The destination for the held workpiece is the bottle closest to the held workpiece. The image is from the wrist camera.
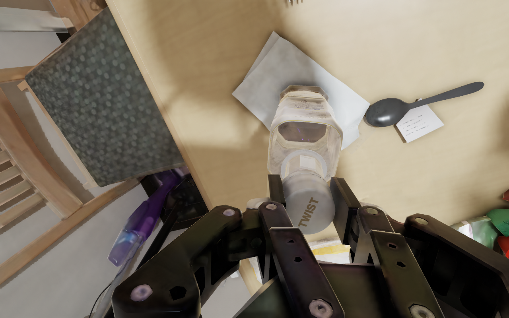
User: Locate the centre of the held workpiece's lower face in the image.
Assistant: [303, 194]
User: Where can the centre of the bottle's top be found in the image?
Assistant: [303, 184]
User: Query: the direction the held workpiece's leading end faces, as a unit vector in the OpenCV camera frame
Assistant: [0.02, -0.36, 0.93]
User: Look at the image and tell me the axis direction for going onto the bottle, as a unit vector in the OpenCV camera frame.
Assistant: [0.15, -0.40, 0.90]
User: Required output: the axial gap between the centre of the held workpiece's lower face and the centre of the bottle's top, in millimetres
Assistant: 12.2
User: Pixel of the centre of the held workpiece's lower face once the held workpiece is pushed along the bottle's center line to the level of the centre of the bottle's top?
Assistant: [303, 184]
